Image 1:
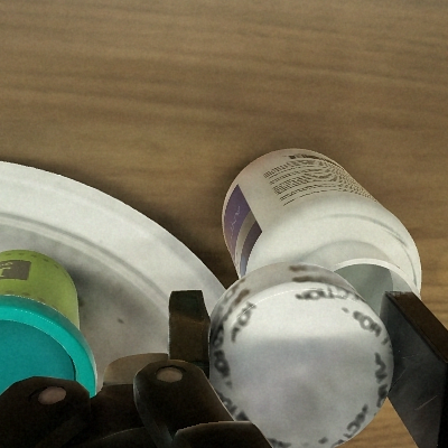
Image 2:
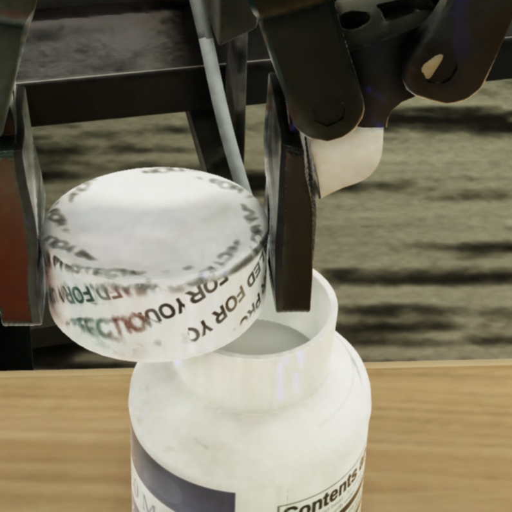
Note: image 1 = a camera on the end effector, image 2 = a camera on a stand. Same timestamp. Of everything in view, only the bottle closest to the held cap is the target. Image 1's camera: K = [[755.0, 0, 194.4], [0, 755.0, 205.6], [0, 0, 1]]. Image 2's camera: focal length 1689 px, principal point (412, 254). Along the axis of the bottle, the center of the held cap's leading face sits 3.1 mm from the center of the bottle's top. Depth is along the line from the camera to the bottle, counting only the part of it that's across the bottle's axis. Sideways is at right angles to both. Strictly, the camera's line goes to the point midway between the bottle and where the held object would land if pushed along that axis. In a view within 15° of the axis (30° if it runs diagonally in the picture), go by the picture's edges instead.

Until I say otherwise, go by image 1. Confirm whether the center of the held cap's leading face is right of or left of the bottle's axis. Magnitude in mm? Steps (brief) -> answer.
Leading end at (287, 339), bottle at (358, 320)
Gap along the axis ≈ 3.1 mm
Pushed straight on, it lands at (284, 332)
Its miss has a component of 71.4 px left
Scale that way ≈ 4.3 px/mm
Offset = 71.4 / 4.3 = 16.6 mm
So: left, 16.6 mm
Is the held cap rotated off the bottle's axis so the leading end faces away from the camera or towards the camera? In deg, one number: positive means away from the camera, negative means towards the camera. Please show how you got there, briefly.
Leading end at (287, 339)
10 mm back along its center line: (295, 357)
If it were straight, that would be at (296, 360)
The difference has a component of 3.4 px towards the camera
At about 4.08 px/mm, that's 3.4 / 4.08 = 0.8 mm
Its rear end leans asin(0.8 / 10) = 5° that way, so its leading end points away from the camera
So: +5
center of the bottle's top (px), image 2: (254, 303)
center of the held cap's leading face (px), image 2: (158, 302)
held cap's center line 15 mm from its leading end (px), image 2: (155, 232)
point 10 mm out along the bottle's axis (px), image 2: (256, 260)
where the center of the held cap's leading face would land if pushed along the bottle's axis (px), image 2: (158, 316)
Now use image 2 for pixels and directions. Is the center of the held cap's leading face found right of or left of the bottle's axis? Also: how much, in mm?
left, 17.3 mm
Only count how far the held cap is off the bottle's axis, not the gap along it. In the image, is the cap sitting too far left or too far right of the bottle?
Left
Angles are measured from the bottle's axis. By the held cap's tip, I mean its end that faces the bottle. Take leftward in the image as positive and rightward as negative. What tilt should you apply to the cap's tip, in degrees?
2°
